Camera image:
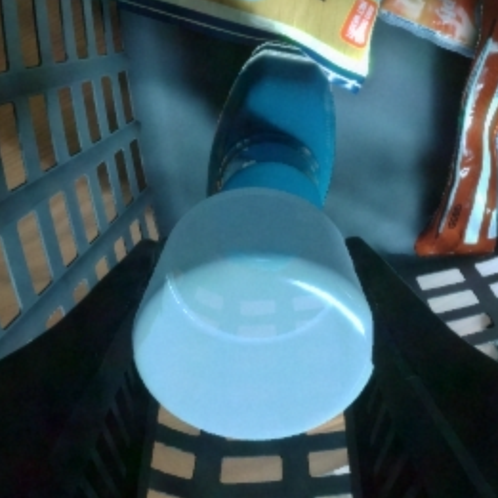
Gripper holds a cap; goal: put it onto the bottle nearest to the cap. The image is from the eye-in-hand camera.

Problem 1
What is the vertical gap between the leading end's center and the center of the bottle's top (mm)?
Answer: 35.4

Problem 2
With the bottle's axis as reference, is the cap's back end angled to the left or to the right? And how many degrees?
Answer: 1° right

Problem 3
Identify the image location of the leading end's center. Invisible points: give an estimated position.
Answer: (255, 271)

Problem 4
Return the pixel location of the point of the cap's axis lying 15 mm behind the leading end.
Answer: (255, 316)

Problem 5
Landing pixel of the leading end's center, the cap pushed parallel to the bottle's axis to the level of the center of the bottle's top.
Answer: (259, 206)

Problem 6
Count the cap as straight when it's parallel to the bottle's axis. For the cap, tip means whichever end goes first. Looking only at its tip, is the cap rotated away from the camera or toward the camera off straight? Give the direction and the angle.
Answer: Toward the camera, 2°

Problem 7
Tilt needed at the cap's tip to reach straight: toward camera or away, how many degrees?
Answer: Away, 2°

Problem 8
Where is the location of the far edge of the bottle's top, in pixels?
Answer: (267, 261)

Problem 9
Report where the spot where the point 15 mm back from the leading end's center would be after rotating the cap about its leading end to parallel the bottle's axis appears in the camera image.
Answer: (253, 313)

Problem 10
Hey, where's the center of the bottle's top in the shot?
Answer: (269, 213)

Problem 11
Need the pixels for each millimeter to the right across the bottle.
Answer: 4.2

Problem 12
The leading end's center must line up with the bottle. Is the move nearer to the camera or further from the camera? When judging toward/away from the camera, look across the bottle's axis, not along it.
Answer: further

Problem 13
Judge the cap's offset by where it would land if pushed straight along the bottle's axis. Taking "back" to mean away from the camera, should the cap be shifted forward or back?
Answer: back

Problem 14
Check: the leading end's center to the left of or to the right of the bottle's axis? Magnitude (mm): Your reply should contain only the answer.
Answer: 2.4 mm left

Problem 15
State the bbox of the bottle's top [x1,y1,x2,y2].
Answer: [216, 163, 322, 261]
